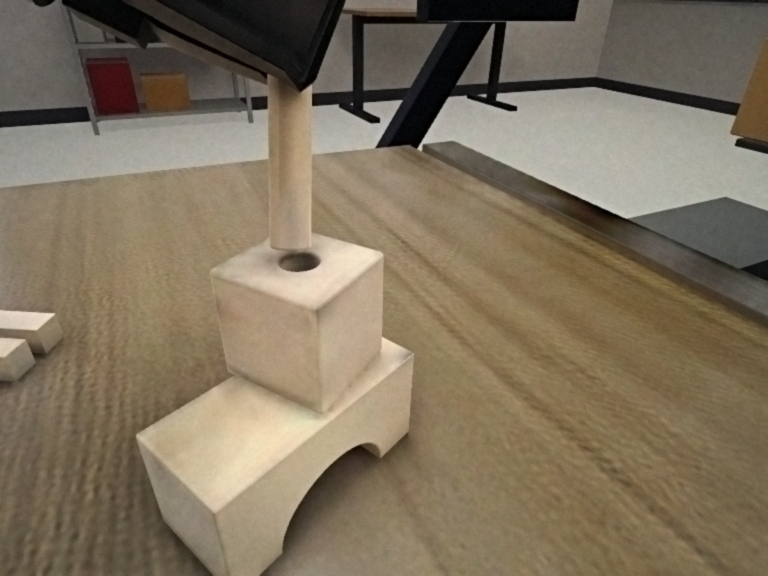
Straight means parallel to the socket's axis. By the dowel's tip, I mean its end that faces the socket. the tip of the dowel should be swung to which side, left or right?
right

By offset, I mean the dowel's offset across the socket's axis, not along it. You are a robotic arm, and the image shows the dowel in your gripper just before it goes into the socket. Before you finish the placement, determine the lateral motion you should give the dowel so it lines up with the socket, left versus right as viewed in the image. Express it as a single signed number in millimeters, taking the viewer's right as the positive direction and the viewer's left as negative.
+1.8 mm

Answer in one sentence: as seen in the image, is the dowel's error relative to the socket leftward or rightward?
Its error is leftward.

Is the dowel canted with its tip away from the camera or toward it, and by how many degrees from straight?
Tip toward the camera, 18°

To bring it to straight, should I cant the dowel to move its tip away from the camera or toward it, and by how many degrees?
Tip away from the camera, 18°

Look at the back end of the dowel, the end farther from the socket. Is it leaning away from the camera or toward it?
Away
